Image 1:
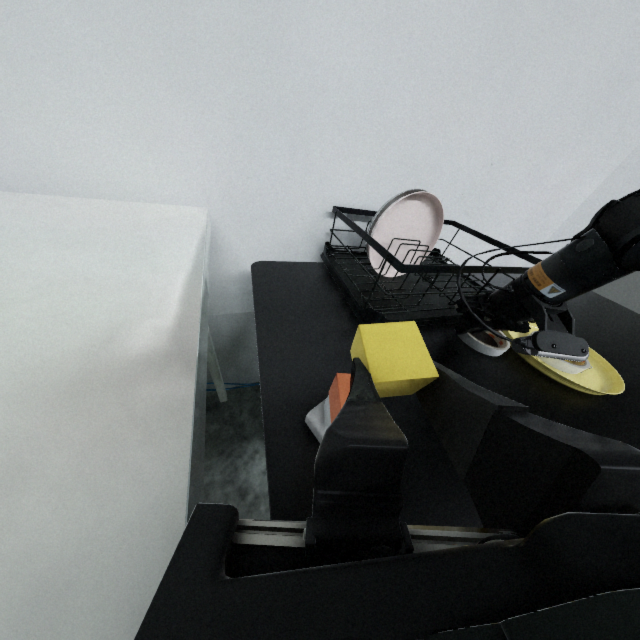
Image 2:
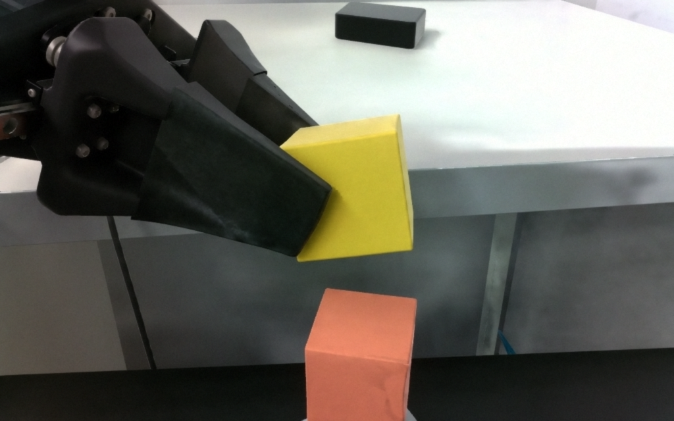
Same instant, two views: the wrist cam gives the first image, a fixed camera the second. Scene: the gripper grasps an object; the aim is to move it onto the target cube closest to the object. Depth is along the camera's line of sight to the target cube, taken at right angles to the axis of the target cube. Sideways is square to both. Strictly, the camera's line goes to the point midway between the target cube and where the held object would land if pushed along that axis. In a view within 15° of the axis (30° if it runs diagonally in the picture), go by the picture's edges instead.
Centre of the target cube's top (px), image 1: (359, 392)
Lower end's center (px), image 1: (379, 371)
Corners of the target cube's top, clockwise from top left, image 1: (336, 372), (374, 374), (385, 415), (341, 414)
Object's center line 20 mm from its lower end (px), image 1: (387, 359)
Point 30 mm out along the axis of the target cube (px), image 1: (372, 372)
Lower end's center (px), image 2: (359, 237)
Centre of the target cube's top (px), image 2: (364, 321)
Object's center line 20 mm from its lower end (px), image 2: (350, 176)
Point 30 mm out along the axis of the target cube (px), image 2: (366, 249)
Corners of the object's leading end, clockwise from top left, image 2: (316, 225), (413, 214), (413, 251), (297, 263)
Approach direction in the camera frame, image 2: [-0.01, 0.88, 0.48]
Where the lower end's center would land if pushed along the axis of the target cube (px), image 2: (357, 324)
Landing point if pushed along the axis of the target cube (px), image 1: (362, 395)

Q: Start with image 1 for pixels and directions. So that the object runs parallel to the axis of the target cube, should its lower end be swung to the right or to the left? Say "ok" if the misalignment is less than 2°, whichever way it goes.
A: ok

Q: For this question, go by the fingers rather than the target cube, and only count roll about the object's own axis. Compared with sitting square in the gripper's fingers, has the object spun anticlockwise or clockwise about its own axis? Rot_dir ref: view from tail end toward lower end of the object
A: Anticlockwise

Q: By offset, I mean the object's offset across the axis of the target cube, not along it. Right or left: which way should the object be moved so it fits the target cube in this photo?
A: left

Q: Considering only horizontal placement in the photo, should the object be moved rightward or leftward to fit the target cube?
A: It should be moved leftward.

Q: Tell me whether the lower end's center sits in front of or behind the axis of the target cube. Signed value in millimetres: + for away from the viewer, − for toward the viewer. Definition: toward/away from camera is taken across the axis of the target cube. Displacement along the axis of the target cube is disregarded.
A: 0

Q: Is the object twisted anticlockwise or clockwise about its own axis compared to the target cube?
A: Anticlockwise

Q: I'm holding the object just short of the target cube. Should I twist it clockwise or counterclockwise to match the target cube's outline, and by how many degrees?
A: Clockwise, 4.0 degrees.

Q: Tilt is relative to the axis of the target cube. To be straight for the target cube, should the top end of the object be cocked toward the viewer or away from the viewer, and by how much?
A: Away from the viewer, 15.3°

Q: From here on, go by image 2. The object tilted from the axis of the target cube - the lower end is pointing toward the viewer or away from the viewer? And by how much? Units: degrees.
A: 11.5° toward

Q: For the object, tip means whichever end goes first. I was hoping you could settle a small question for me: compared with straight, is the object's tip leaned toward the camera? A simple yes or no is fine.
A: Yes
